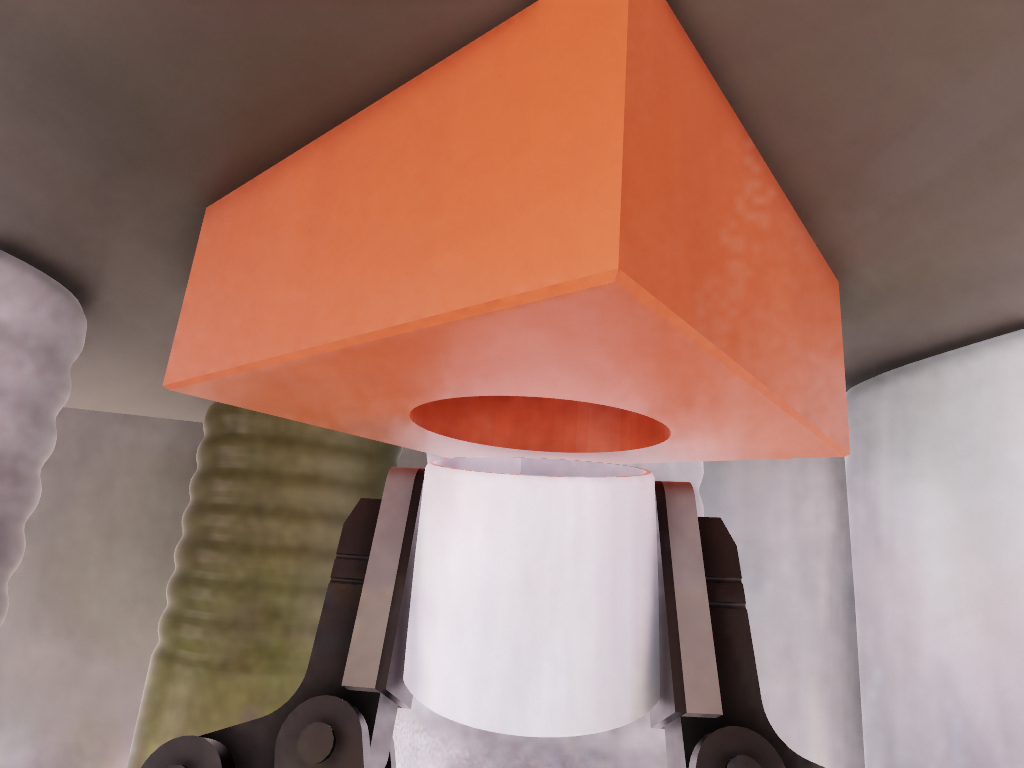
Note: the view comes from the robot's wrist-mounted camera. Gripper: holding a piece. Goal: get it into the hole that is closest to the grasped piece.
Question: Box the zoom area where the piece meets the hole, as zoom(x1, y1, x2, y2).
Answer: zoom(300, 308, 760, 768)
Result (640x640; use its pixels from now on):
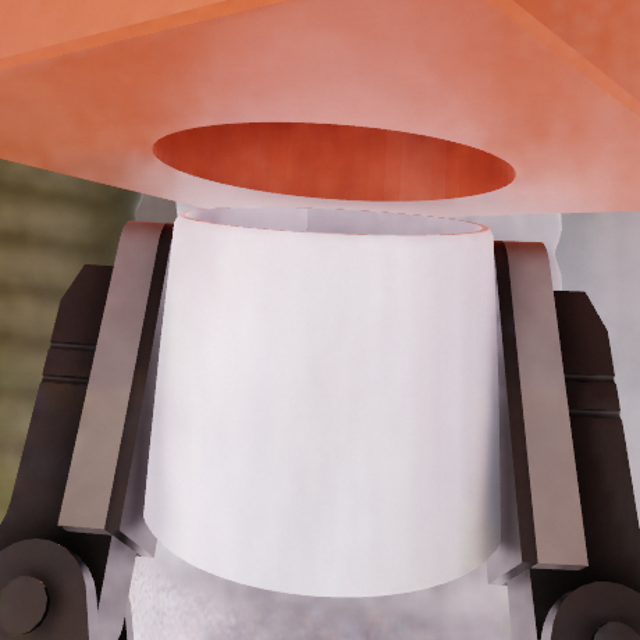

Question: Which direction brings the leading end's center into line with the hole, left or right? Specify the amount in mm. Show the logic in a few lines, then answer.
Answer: Leading end at [332, 218], hole at [331, 169]
Gap along the axis ≈ 5.6 mm
Pushed straight in, it lands at [335, 175]
Its miss has a component of 4.5 px right
Scale that way ≈ 7.93 px/mm
Offset = 4.5 / 7.93 = 0.6 mm
Final answer: 0.6 mm left

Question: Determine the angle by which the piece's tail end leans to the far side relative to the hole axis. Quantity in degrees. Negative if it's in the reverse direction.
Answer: 13

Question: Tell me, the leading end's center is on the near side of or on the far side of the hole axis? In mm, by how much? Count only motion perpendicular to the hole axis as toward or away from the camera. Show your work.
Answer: Leading end at [332, 218], hole at [331, 169]
Gap along the axis ≈ 5.6 mm
Pushed straight in, it lands at [335, 175]
Its miss has a component of 5.8 px to the far side
Scale that way ≈ 1.58 px/mm
Offset = 5.8 / 1.58 = 3.7 mm
Final answer: 3.7 mm to the far side
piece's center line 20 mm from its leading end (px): [326, 379]
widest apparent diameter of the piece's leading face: 318 px
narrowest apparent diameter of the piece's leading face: 26 px
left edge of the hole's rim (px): [154, 156]
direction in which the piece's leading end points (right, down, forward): [0.04, -1.00, 0.05]
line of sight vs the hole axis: 78°
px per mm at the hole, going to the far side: 1.6
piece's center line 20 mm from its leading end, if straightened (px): [320, 384]
